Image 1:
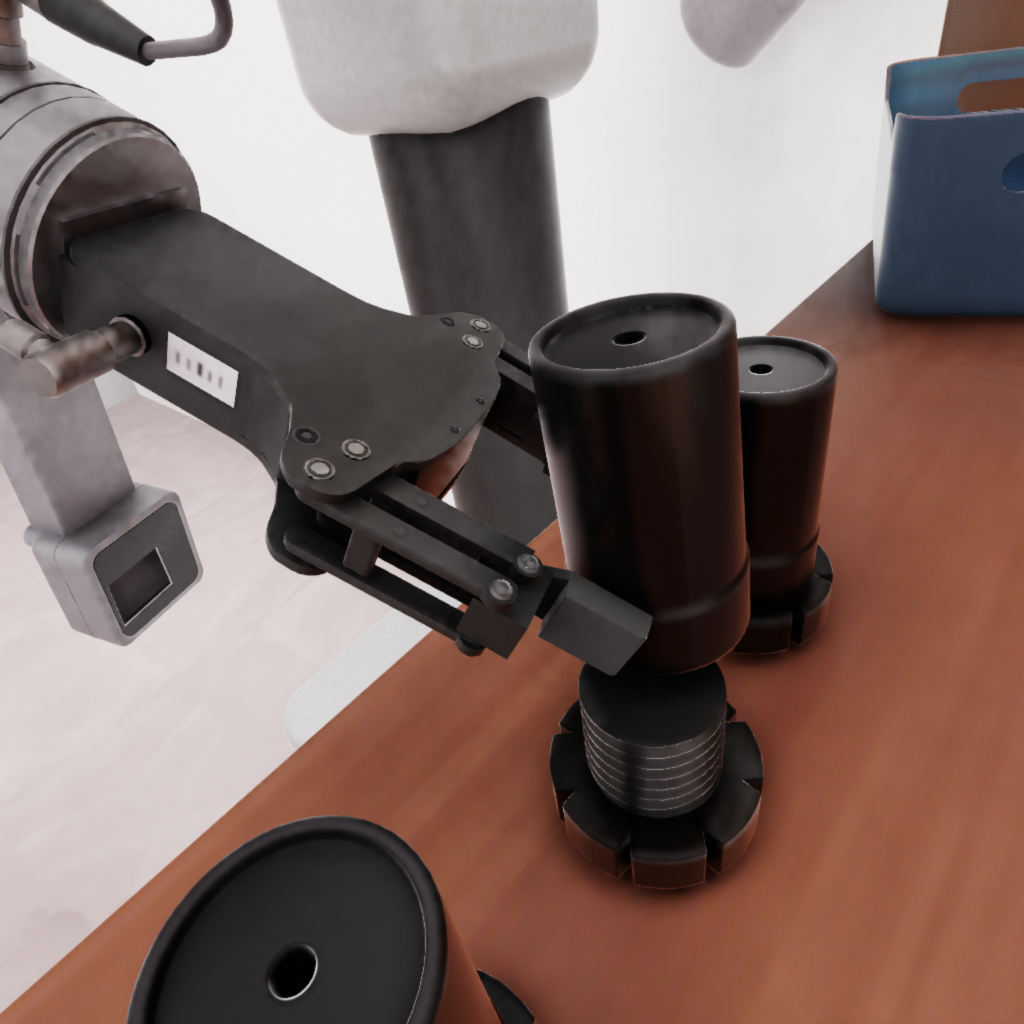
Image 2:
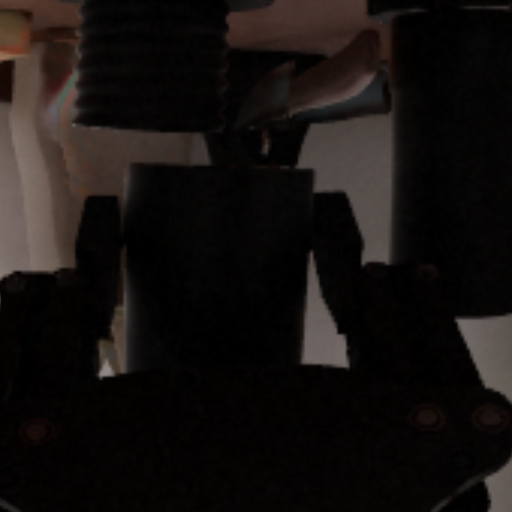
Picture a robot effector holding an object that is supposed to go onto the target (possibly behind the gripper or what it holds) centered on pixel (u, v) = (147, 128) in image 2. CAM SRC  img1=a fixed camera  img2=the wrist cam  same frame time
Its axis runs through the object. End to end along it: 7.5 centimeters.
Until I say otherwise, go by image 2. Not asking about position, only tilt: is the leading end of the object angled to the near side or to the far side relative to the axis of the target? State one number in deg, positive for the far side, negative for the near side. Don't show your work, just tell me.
4
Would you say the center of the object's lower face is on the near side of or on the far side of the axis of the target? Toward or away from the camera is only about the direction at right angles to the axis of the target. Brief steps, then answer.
Image 2: leading end at (220, 166), target at (147, 128)
Image 1: leading end at (660, 609), target at (650, 683)
Let g be the gap along the axis, d the offset away from image 2's camera, and s the offset to the right in image 2
s ≈ 17.1 mm
In image 2 it looks 8.0 mm out along the axis: 1.0 g - 0.04 d = 8.0
In image 1 it looks 3.0 mm across the axis (right is positive): 0.98 d + 0.22 s = 3.0
Solving: g = 8.0 mm, d = -0.8 mm
So: near side
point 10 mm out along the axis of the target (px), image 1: (649, 655)
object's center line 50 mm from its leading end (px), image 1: (640, 440)
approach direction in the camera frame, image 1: [0.14, 0.80, 0.59]
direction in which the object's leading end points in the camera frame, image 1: [0.20, 0.80, 0.56]
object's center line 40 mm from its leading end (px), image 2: (213, 336)
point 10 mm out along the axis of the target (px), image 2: (145, 171)
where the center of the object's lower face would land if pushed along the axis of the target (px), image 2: (221, 131)
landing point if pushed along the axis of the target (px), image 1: (660, 631)
